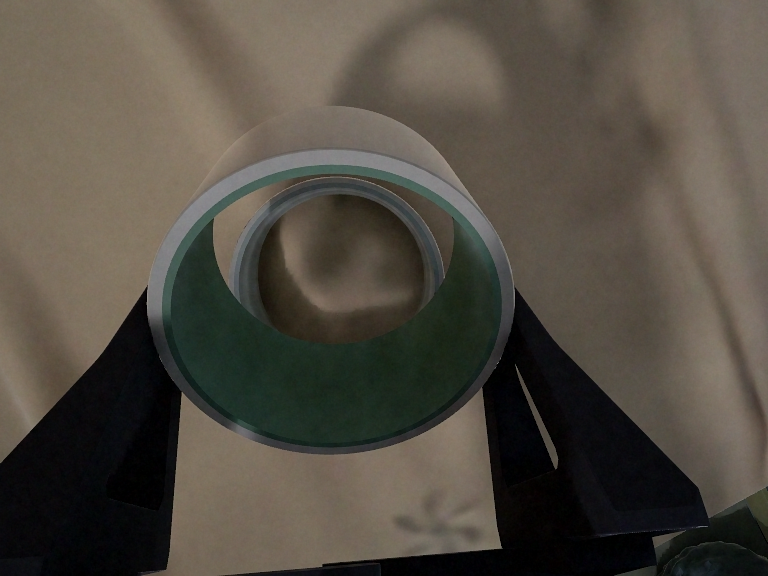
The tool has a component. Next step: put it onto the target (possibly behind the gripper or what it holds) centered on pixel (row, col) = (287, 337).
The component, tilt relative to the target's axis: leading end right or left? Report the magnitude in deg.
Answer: 3.6° left

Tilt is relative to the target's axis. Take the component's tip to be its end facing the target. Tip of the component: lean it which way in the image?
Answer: Right

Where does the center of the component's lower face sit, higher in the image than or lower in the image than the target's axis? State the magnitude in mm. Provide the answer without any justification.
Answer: 17 mm higher

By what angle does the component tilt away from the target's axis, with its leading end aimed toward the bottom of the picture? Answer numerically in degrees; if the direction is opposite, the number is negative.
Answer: -23.1

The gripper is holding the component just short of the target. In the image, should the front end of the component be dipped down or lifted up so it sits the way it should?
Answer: down

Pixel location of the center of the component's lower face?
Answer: (336, 247)

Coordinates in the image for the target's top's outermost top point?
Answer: (335, 175)

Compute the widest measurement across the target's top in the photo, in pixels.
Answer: 218

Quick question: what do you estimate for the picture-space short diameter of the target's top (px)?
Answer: 212

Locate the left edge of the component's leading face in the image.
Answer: (197, 251)

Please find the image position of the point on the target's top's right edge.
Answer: (445, 286)

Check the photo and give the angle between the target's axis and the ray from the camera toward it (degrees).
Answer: 7.7

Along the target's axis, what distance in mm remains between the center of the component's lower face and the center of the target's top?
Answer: Hard to tell when looking along the axis: about 29 to 49 mm. A look from the side would help.

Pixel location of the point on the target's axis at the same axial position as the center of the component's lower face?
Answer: (330, 298)
